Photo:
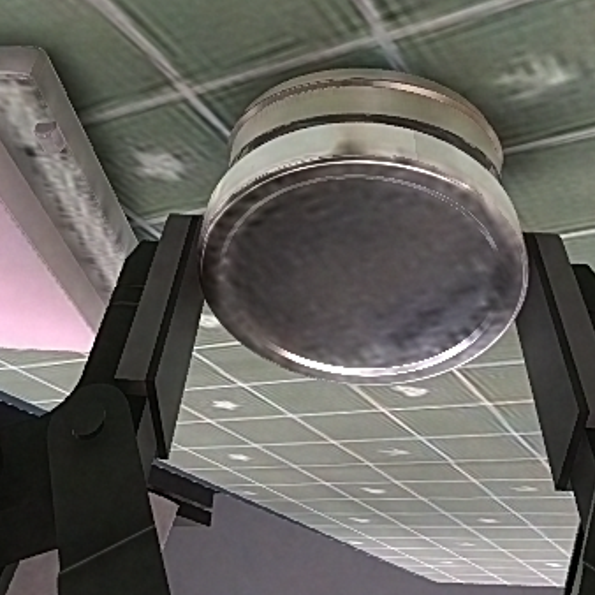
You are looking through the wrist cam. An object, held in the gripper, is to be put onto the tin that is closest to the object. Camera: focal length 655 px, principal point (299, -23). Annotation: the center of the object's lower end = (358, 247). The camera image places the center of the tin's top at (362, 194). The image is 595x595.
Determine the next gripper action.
Tilt the object's back end 16° away from the camera, pivoting on its leading end. Shift the object 5.4 mm away from the camera. Then push it straight on.
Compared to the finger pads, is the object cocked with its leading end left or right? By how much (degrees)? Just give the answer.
0°
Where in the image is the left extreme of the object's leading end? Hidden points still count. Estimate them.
(203, 242)
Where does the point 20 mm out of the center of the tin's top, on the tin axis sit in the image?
(361, 281)
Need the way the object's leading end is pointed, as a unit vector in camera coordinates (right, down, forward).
[0.07, -0.44, 0.90]
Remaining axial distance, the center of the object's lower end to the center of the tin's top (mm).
15.3 mm
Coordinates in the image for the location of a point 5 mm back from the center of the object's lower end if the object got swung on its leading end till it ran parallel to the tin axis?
(358, 271)
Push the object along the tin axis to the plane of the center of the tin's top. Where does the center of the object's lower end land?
(359, 182)
